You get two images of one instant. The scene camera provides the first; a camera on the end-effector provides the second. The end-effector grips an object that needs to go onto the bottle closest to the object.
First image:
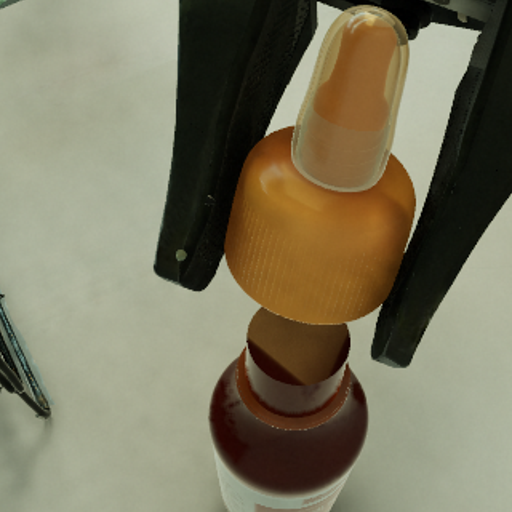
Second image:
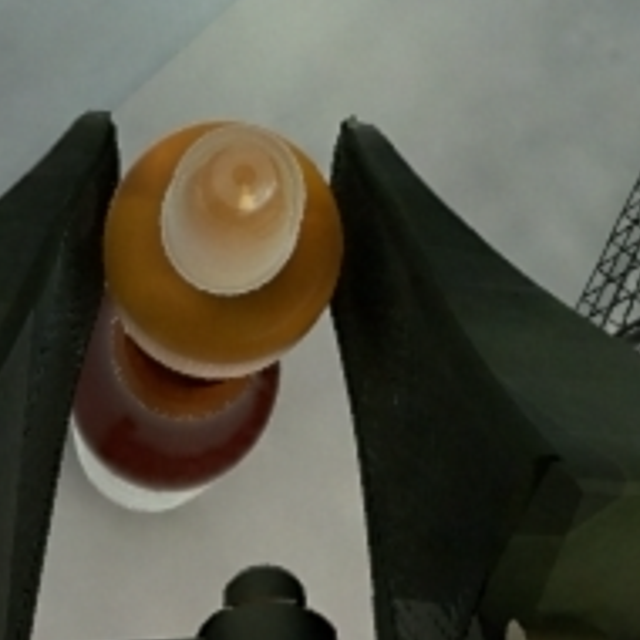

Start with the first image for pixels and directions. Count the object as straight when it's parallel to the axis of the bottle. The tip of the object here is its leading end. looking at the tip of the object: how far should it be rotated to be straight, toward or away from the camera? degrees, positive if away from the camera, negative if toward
+7°
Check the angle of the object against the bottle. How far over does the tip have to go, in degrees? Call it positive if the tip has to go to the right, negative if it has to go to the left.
+6°
